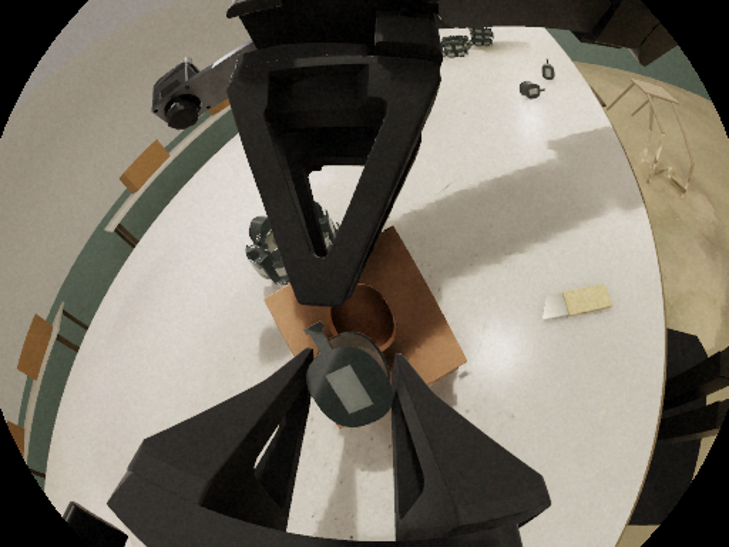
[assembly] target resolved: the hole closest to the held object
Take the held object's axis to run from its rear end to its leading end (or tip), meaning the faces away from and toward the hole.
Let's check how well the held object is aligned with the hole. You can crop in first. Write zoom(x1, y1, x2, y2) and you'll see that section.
zoom(230, 270, 500, 540)
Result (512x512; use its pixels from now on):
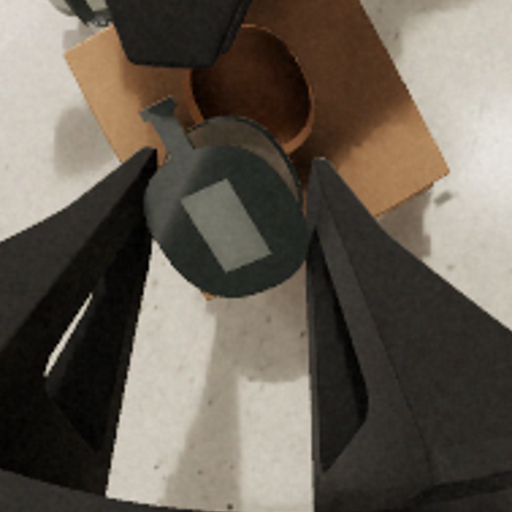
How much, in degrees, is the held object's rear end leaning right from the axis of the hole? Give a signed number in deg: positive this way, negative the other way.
0
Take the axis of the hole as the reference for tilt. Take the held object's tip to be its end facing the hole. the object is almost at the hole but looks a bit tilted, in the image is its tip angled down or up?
its tip is angled up.
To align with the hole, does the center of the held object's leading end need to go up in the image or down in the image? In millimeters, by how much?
Up, 19.3 mm
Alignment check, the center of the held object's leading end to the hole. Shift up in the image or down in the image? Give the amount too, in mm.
Up, 19.3 mm
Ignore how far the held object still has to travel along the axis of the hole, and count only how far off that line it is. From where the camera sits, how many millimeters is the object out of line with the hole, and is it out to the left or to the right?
3.1 mm, to the left
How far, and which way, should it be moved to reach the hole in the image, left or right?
3.1 mm right
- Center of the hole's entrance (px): [248, 96]
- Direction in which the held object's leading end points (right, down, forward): [0.03, -0.06, 1.00]
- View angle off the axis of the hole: 7°
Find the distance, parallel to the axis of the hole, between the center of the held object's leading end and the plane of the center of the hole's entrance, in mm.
Unclear when looking along the axis: roughly 3 to 17 mm. A look from the side would help.
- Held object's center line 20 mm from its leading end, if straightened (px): [226, 215]
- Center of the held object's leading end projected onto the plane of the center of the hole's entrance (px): [236, 174]
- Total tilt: 7°
